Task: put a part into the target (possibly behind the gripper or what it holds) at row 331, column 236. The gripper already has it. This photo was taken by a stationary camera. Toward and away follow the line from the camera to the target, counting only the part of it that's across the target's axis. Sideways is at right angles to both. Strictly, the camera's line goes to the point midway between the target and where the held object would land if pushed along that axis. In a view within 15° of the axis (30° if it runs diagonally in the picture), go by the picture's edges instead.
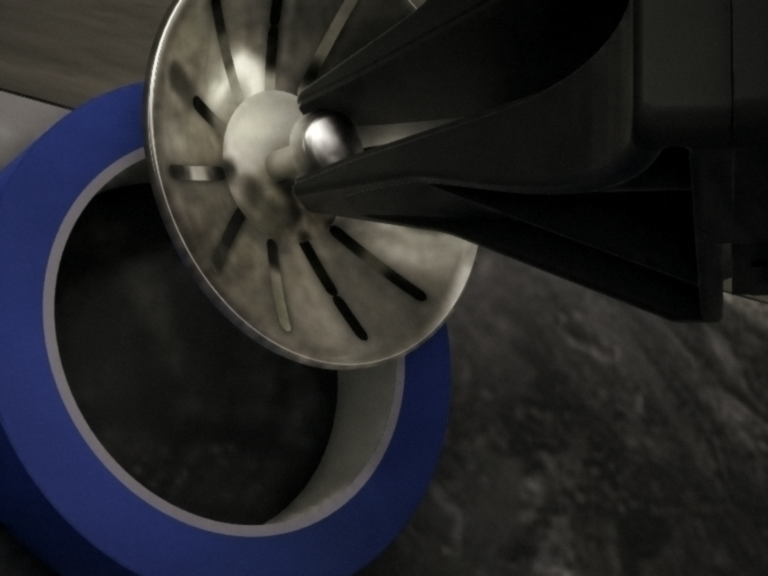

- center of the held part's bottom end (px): (277, 169)
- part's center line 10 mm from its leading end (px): (310, 158)
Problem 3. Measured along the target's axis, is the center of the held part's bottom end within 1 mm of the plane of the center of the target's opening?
no
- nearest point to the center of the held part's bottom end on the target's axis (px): (273, 313)
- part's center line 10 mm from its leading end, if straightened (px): (305, 152)
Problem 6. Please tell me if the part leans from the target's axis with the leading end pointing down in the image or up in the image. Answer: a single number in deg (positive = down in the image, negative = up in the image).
-8
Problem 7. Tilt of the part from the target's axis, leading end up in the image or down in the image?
up
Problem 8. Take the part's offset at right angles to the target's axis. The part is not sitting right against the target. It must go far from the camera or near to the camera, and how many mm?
Near to the camera, by 18 mm.
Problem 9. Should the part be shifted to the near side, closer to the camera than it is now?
Yes
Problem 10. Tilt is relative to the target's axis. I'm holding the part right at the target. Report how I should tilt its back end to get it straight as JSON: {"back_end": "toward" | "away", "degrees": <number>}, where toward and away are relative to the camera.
{"back_end": "toward", "degrees": 4}
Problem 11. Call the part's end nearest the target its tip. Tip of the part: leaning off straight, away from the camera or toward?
Toward
